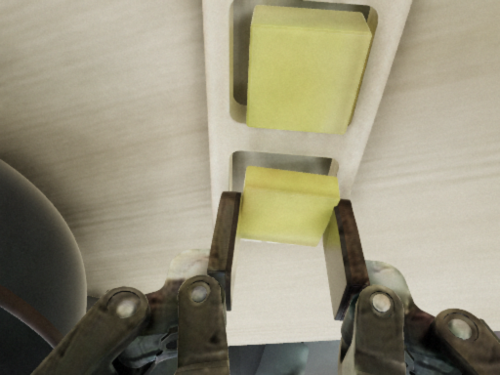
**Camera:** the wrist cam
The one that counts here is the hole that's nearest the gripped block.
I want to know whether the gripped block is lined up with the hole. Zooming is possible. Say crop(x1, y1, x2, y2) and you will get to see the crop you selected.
crop(220, 100, 410, 290)
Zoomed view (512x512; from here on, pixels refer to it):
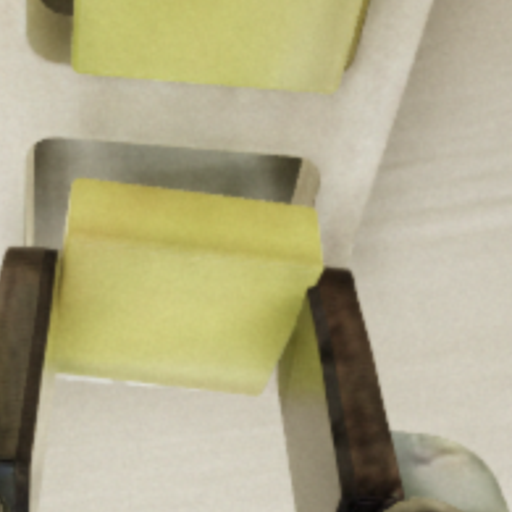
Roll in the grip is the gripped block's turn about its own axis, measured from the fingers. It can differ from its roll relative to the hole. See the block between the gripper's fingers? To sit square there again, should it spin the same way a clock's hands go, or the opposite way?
It should spin the opposite way to a clock's hands, by 5.7°.
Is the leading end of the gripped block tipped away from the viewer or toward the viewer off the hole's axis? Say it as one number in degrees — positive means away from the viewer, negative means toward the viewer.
-6.7
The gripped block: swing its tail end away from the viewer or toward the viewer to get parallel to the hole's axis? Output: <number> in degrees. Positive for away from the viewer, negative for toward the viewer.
-6.7
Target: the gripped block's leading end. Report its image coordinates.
(174, 263)
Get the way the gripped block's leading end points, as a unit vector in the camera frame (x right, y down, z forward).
[0.07, -0.76, 0.64]
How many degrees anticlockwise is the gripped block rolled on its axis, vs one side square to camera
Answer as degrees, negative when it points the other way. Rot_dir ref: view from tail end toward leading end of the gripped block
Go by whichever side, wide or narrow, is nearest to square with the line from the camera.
-10.3
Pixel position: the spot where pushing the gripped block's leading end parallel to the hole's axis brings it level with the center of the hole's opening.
(174, 252)
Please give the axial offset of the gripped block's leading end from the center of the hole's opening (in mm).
2.4 mm
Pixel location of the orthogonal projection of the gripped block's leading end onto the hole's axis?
(160, 265)
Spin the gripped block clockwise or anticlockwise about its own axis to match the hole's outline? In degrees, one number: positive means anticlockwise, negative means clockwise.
4.5
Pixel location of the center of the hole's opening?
(160, 254)
